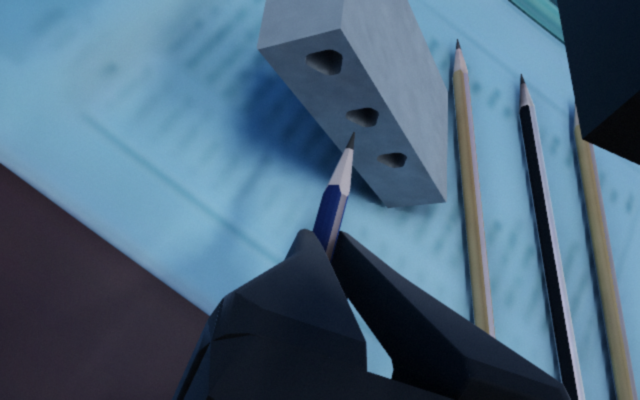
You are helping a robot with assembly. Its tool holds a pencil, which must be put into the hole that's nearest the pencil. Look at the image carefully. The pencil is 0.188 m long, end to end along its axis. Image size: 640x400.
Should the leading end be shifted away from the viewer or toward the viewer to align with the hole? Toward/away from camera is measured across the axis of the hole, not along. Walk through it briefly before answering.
Leading end at (354, 132), hole at (363, 117)
Gap along the axis ≈ 4.3 mm
Pushed straight in, it lands at (355, 119)
Its miss has a component of 2.9 px away from the viewer
Scale that way ≈ 1.99 px/mm
Offset = 2.9 / 1.99 = 1.5 mm
Answer: toward
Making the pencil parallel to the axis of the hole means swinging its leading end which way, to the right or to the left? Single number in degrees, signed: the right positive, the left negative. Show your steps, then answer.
Leading end at (354, 132)
30 mm back along its center line: (328, 229)
If it were straight, that would be at (344, 231)
The difference has a component of 17.0 px to the left
At about 3.88 px/mm, that's 17.0 / 3.88 = 4.4 mm
Its tail end leans asin(4.4 / 30) = 8° that way, so its leading end points to the right
Answer: -8
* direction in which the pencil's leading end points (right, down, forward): [0.25, -0.88, 0.40]
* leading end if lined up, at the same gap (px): (362, 130)
